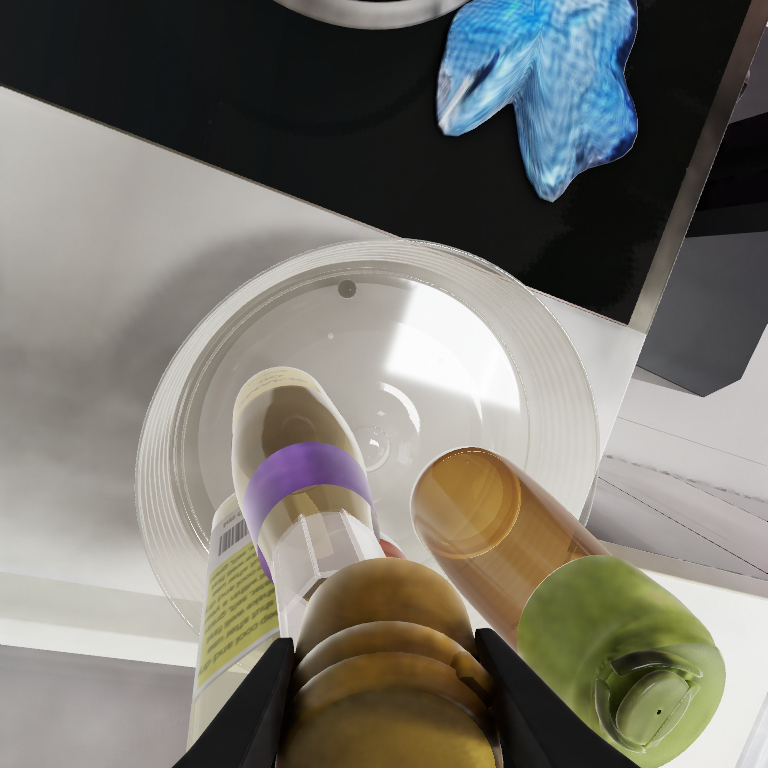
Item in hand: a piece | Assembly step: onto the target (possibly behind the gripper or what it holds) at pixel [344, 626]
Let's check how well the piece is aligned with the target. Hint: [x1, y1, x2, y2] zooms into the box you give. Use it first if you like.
[190, 408, 550, 768]
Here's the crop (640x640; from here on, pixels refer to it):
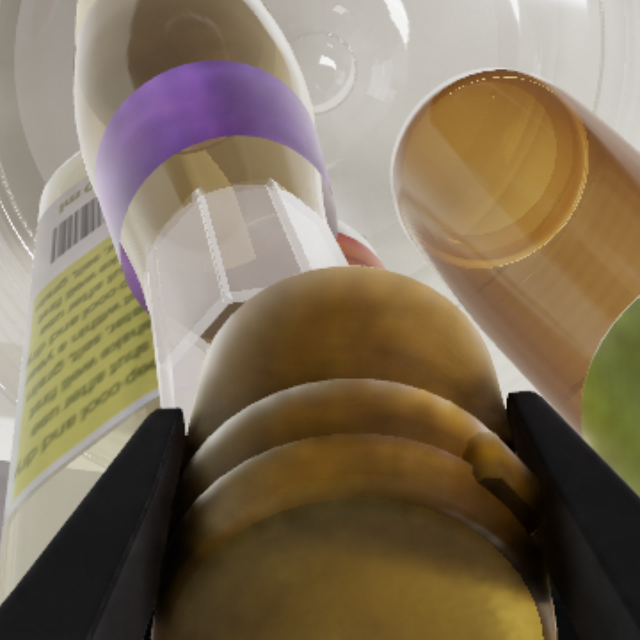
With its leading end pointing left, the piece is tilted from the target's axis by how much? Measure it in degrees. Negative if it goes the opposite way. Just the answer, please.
-13.0
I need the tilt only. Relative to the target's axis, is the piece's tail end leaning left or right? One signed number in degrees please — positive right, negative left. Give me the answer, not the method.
-13.0
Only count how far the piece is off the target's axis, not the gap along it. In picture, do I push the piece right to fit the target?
No
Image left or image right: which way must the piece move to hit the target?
Image left
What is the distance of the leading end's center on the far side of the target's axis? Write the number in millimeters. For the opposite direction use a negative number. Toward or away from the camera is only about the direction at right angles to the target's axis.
0
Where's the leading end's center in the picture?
(347, 397)
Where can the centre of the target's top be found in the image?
(275, 387)
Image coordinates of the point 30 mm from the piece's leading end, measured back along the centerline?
(354, 628)
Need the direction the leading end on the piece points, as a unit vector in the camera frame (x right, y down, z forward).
[-0.02, -0.22, 0.98]
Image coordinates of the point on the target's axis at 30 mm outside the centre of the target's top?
(333, 586)
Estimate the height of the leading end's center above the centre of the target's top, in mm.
7 mm
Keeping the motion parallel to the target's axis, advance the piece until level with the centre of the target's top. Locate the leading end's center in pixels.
(332, 360)
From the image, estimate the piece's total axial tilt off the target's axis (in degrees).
13.2°
